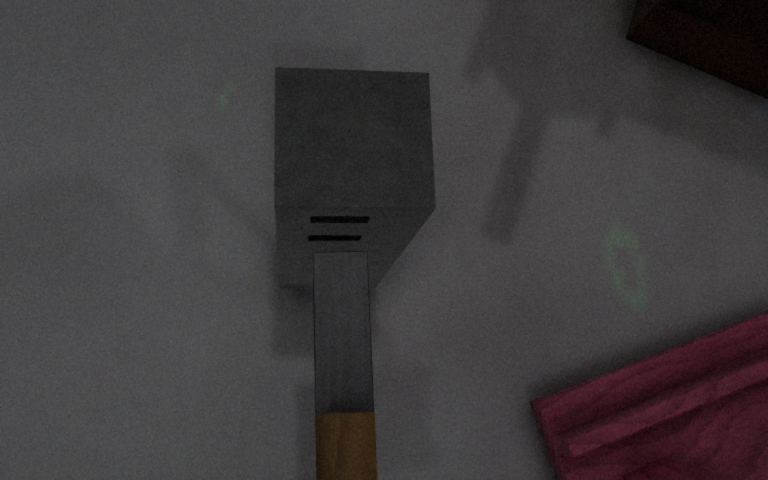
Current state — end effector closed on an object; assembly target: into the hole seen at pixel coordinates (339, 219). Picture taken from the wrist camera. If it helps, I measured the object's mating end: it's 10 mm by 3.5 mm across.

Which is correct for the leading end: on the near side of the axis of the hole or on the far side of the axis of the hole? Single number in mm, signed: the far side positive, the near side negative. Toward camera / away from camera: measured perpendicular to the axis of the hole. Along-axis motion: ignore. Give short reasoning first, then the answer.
Leading end at [339, 252], hole at [339, 219]
Gap along the axis ≈ 7.9 mm
Pushed straight in, it lands at [339, 211]
Its miss has a component of 8.7 px to the near side
Scale that way ≈ 1.41 px/mm
Offset = 8.7 / 1.41 = 6.2 mm
Answer: -6.2

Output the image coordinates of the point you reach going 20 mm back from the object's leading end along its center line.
[343, 364]

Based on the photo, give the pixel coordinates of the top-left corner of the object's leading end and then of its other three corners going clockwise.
[312, 251], [368, 250], [366, 254], [312, 255]

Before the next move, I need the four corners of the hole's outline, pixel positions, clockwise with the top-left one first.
[310, 216], [370, 216], [367, 223], [309, 222]

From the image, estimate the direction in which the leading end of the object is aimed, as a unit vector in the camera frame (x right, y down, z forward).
[-0.04, -0.97, 0.23]

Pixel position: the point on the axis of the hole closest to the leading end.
[340, 259]

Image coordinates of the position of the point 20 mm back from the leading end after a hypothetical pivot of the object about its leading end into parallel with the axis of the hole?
[341, 365]
